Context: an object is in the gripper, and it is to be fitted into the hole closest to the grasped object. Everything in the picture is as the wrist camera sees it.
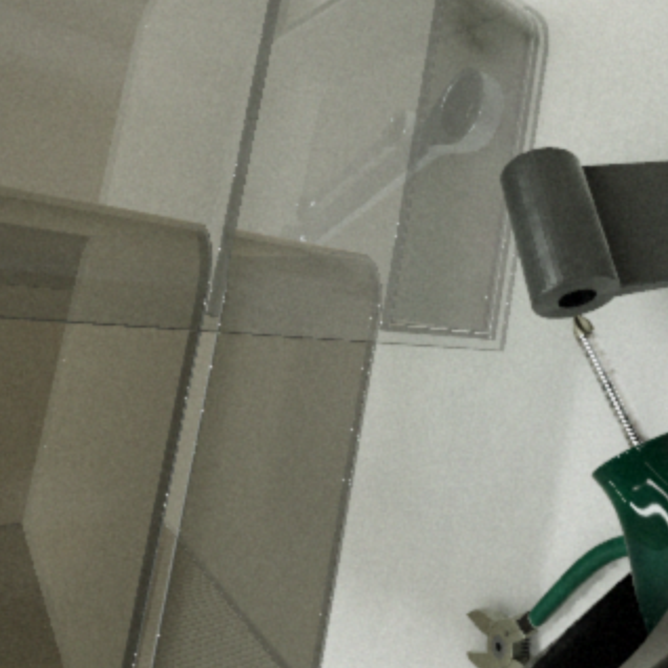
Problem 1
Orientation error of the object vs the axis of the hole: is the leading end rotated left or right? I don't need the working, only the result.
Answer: left
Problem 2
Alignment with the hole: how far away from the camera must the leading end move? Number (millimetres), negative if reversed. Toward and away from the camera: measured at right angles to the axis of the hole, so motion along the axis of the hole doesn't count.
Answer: -6.2
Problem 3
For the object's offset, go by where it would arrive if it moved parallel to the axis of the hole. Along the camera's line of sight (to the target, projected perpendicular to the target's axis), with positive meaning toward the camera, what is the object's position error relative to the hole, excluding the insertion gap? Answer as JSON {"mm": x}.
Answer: {"mm": -6.2}
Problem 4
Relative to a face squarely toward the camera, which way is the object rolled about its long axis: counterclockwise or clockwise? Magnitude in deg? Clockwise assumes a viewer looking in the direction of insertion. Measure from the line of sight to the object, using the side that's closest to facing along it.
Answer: Can't tell exactly from this view: somewhere between 37° clockwise and 7° counterclockwise. A closer look or another angle would help.
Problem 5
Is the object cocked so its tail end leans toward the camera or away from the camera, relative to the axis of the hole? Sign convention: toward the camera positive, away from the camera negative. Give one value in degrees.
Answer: -2
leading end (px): [576, 315]
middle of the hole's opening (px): [577, 298]
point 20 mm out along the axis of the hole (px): [596, 366]
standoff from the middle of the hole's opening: 2.2 mm
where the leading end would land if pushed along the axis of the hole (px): [574, 308]
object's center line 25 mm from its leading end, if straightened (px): [600, 400]
